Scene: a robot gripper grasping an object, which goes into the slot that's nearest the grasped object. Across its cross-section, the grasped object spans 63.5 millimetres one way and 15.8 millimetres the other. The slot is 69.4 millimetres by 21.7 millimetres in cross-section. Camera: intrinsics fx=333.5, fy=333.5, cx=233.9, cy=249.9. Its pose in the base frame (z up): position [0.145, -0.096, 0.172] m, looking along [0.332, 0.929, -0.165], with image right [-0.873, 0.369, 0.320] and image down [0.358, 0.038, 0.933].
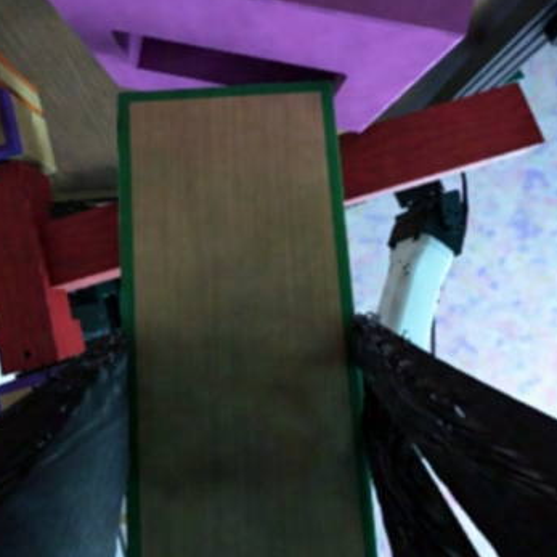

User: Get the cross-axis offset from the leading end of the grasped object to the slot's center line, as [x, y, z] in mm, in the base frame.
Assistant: [0.5, 0.3, -0.3]
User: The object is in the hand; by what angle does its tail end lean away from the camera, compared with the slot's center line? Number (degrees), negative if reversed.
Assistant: -11
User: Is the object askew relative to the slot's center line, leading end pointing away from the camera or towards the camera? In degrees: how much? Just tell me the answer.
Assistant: 11° away
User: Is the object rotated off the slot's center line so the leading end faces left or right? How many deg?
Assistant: 14° left
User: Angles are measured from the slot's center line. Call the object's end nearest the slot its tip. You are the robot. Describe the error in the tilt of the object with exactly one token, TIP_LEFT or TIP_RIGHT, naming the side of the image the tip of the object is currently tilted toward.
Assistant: TIP_LEFT
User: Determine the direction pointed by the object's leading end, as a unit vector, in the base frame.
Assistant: [-0.27, 0.04, -0.96]
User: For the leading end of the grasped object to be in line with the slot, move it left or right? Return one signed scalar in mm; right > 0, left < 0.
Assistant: -0.3
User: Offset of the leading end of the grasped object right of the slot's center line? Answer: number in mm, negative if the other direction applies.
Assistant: 0.3
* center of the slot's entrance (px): [229, 70]
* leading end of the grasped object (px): [225, 99]
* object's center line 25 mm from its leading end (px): [229, 176]
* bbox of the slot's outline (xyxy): [108, 28, 349, 105]
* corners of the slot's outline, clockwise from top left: [108, 28], [349, 74], [329, 105], [133, 67]
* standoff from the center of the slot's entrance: 9.1 mm
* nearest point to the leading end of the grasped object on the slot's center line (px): [223, 99]
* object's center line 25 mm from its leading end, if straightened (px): [209, 177]
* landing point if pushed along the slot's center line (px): [230, 70]
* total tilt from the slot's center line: 17°
